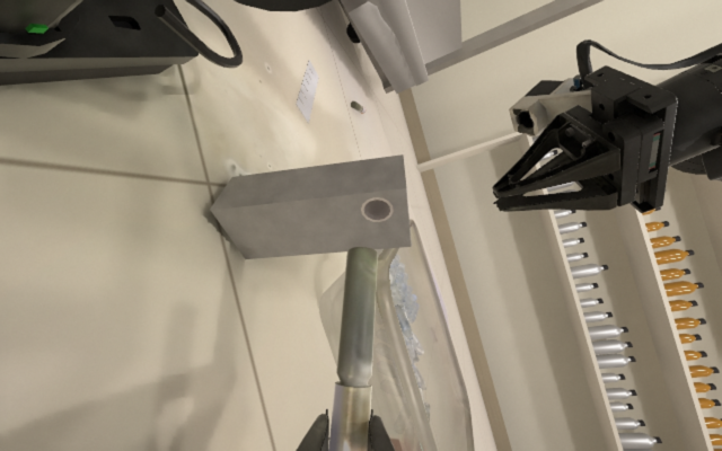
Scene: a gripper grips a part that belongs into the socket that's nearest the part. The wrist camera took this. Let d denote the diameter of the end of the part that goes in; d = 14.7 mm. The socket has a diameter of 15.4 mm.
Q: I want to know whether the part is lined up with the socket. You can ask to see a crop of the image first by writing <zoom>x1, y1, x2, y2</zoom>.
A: <zoom>240, 130, 500, 390</zoom>
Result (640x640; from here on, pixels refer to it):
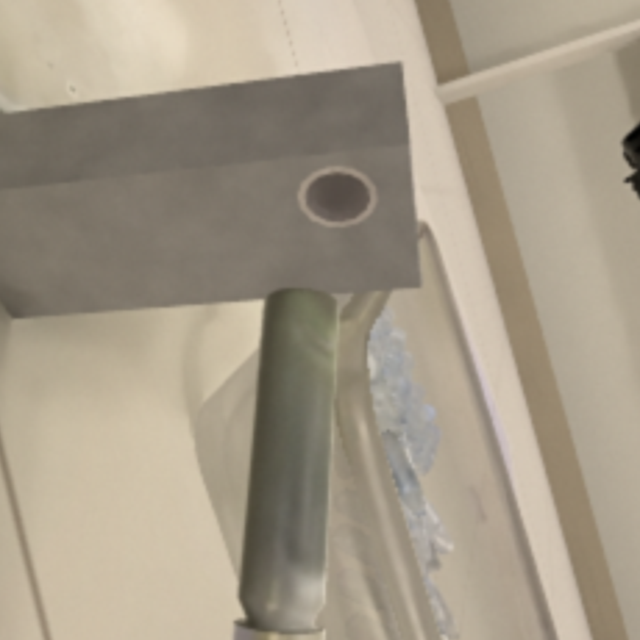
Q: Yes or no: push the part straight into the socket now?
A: No. Tilt the part's tail end 25° nearer to the camera, pivoting on its leading end. Shift the part 6.5 mm to the right and 4.5 mm further from the camera. Then slide it straight in.
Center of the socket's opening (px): x=337, y=198
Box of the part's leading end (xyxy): [265, 286, 339, 307]
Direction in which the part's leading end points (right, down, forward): [0.07, -0.93, 0.36]
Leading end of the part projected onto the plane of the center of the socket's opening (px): x=309, y=181
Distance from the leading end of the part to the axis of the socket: 8.0 mm
